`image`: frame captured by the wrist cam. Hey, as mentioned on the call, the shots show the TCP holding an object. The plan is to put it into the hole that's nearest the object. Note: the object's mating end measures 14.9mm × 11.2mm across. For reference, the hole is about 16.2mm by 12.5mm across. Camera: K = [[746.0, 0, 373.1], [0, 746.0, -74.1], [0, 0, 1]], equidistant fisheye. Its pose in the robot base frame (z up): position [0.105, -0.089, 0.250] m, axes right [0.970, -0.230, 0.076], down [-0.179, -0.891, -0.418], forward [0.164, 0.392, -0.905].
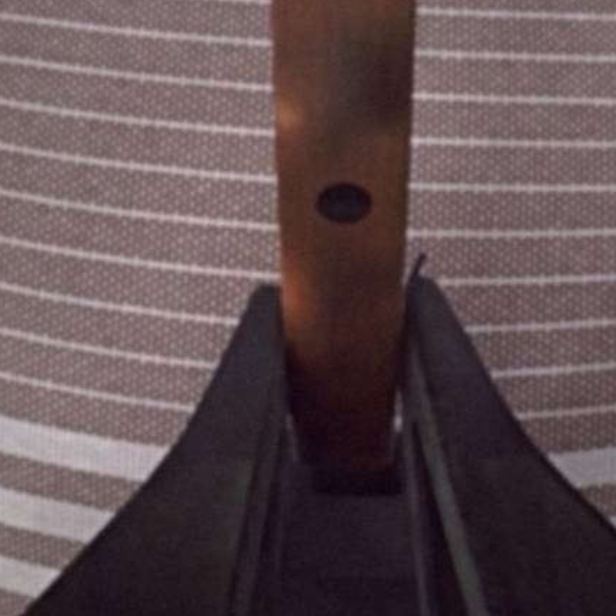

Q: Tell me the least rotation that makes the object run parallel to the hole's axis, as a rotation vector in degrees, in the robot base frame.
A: [-13, 3, -1]

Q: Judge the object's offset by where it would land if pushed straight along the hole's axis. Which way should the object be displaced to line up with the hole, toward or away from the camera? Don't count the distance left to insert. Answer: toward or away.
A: away

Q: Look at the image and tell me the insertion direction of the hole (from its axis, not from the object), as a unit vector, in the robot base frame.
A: [-0.19, -0.82, -0.55]

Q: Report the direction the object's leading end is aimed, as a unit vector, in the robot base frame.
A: [-0.14, -0.68, -0.72]

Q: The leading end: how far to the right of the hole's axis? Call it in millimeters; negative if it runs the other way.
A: -2

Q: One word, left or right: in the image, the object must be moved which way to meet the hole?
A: right

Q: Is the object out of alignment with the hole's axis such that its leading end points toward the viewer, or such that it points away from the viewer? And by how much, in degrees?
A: 13° away

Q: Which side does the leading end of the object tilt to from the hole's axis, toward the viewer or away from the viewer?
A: Away
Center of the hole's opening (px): (355, 470)
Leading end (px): (343, 444)
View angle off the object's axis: 29°
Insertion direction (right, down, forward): [-0.04, 0.99, 0.14]
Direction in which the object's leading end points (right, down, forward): [-0.04, 0.93, 0.36]
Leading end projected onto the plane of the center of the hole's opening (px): (341, 500)
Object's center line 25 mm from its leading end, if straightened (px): (345, 329)
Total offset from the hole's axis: 8 mm
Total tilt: 13°
